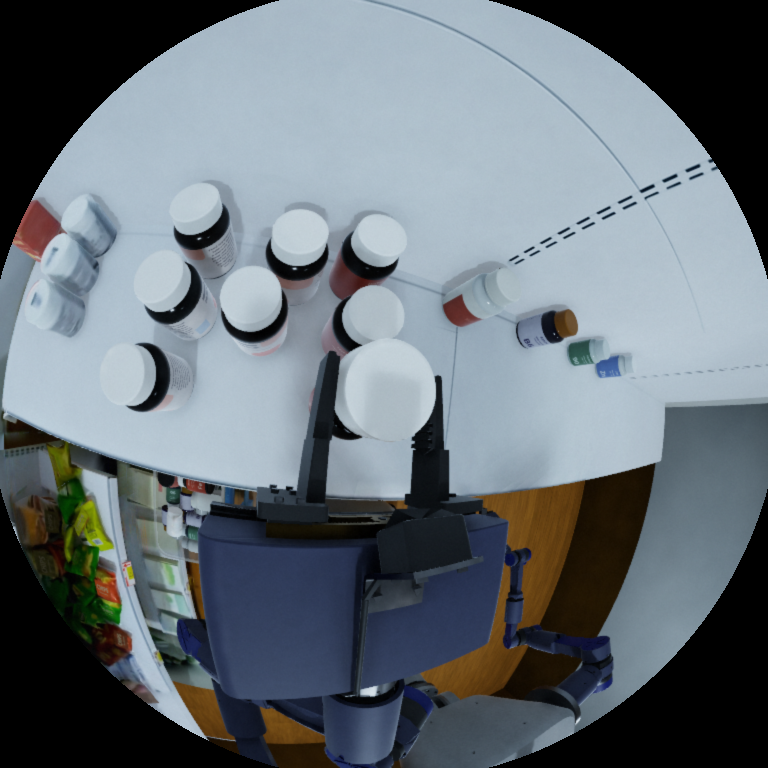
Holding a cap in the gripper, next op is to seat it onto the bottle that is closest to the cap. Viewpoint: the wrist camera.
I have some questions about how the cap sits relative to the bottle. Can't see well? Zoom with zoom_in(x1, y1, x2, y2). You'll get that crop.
zoom_in(270, 300, 450, 480)
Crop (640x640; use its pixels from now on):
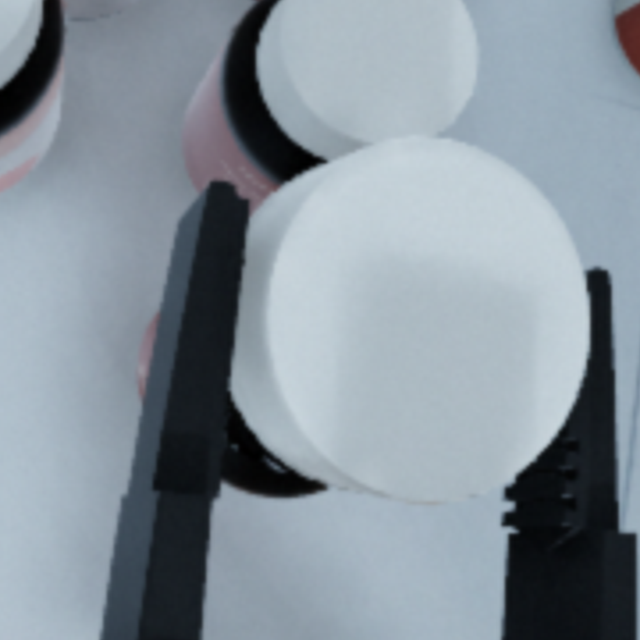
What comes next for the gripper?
Swing the cap's tail end 5.1° left, pivoting on its leading end. Shift the cap 0.94 cm right and 0.86 cm down in the image. Then slide it straight on.
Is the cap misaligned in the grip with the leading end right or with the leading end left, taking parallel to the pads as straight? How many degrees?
left, 0.3°
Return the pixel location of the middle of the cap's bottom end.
(380, 324)
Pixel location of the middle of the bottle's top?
(321, 377)
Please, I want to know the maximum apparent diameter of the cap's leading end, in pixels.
334 px
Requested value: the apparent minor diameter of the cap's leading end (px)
304 px
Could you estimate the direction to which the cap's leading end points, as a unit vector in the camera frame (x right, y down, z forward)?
[-0.44, 0.06, 0.90]
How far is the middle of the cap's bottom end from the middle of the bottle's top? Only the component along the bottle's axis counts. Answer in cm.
Hard to tell at this size: about 4.70 to 6.80 cm. A closer look would help.
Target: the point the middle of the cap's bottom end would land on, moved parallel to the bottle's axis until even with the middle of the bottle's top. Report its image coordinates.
(277, 335)
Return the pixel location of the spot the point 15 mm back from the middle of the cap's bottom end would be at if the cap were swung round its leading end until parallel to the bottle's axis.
(419, 319)
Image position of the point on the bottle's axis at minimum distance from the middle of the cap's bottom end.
(441, 384)
